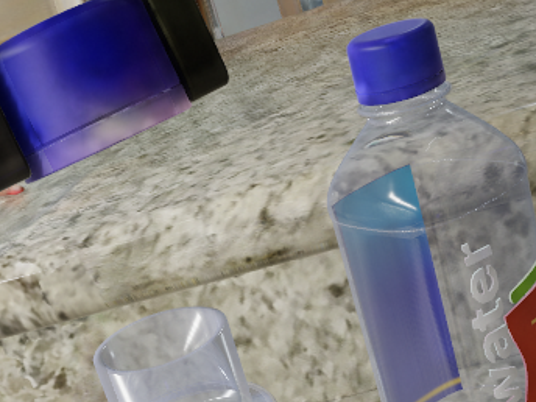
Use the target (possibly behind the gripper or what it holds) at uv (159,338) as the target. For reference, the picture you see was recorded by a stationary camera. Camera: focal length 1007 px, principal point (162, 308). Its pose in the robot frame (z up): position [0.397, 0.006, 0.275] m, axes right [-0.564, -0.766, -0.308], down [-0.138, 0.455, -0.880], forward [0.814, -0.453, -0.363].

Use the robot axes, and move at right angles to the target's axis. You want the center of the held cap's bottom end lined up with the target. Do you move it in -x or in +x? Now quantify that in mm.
0.0 mm
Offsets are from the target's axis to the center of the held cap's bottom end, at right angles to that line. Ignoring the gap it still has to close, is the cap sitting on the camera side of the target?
No
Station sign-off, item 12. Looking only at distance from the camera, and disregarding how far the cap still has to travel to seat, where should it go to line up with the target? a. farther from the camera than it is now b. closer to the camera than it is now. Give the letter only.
b
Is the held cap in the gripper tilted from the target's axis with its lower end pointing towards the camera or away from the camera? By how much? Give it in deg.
towards, 11 deg
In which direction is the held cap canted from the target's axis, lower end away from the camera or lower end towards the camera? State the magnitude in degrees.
towards, 11 deg
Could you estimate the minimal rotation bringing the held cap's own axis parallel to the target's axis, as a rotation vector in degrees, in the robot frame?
[0, -12, 0]
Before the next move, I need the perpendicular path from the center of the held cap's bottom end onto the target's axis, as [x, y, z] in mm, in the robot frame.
[0.0, 3.4, 0.0]
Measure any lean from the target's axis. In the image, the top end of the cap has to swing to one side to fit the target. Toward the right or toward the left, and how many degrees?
Toward the right, 6°
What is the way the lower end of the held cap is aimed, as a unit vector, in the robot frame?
[-0.21, 0.00, -0.98]
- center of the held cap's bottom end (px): (109, 145)
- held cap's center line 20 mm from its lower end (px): (57, 34)
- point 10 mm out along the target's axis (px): (141, 289)
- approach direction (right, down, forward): [0.31, 0.88, 0.36]
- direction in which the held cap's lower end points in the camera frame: [0.42, 0.89, 0.18]
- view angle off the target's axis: 67 deg
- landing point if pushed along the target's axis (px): (173, 329)
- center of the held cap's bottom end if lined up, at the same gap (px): (93, 153)
